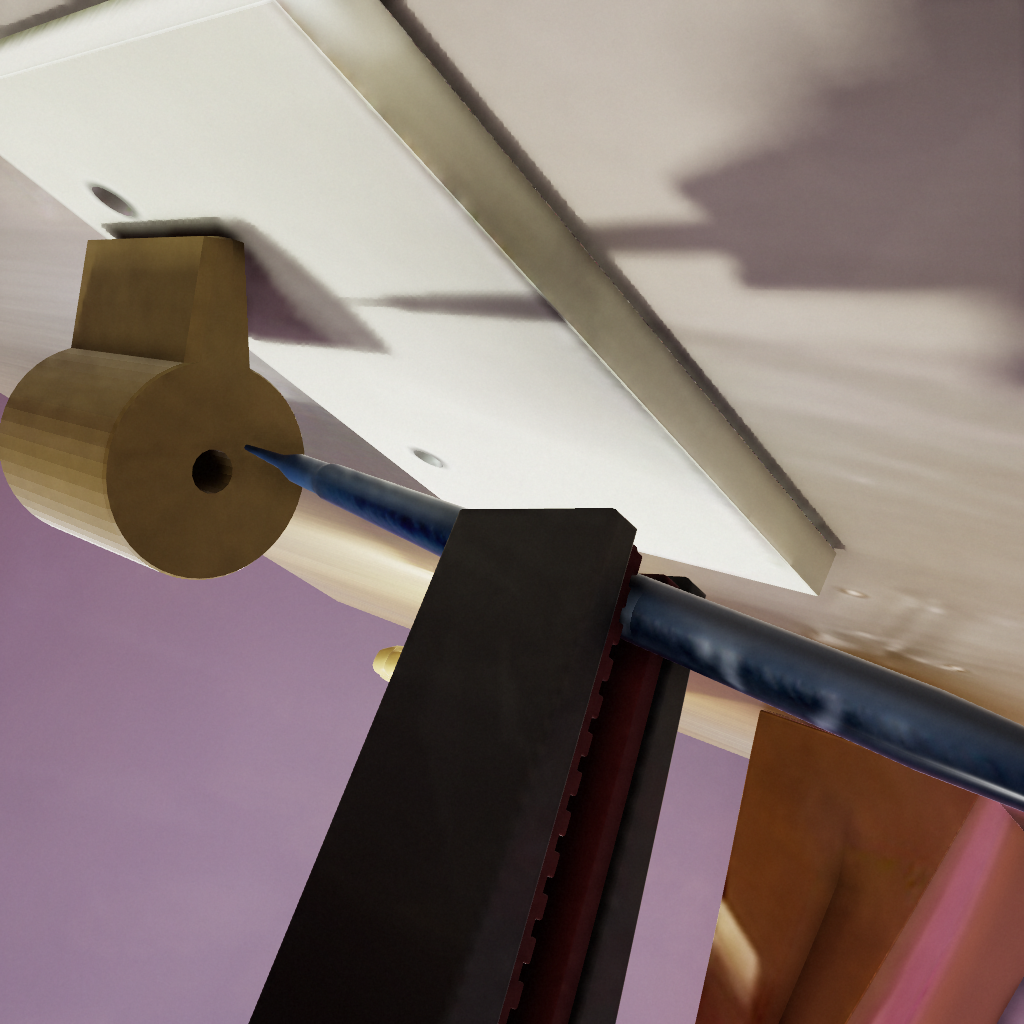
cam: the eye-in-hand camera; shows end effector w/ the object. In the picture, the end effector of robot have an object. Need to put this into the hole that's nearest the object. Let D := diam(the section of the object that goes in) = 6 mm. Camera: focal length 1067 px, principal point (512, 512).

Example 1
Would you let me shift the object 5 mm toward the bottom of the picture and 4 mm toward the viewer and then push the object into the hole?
No. Tilt the object's rear end 5.1° toward the top of the picture, pivoting on its leading end. Then make that move, and push it straight in.
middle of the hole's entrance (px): (212, 471)
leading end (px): (246, 447)
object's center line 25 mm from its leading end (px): (324, 479)
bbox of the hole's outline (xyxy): [192, 449, 232, 493]
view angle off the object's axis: 30.3°
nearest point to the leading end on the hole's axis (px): (218, 473)
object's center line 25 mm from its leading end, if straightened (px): (332, 466)
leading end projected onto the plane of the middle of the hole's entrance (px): (241, 446)
